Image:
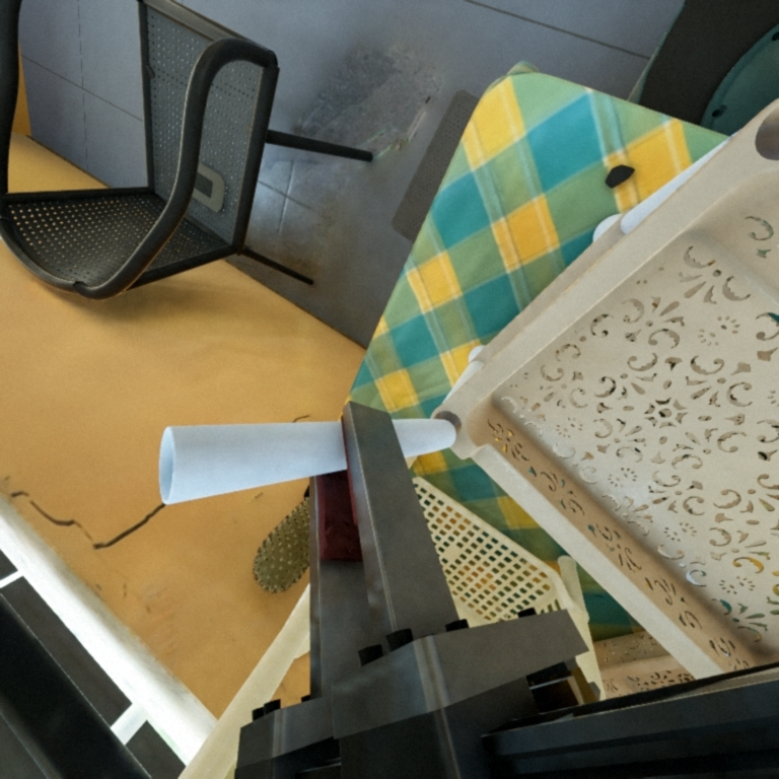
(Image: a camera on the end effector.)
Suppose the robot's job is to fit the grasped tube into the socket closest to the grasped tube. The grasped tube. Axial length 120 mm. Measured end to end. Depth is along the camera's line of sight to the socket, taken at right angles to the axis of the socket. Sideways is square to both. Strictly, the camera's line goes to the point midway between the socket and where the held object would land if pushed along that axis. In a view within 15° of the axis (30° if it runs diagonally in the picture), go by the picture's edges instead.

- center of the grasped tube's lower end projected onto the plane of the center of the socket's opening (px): (446,427)
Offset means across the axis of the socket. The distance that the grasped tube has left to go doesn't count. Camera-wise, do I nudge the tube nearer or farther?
nearer
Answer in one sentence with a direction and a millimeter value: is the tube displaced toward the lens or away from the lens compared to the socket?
It is displaced 2 mm away from the lens.
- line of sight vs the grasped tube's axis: 33 degrees
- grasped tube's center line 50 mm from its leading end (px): (378,441)
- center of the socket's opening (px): (447,424)
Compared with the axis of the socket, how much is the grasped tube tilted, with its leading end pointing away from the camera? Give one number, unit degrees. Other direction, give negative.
9
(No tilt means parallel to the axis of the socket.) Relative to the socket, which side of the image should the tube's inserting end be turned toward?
Left
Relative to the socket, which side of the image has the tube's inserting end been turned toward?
Right
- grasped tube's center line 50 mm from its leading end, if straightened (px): (415,488)
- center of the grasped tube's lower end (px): (444,433)
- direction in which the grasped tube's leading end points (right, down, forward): [0.69, 0.05, 0.72]
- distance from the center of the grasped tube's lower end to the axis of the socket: 2 mm
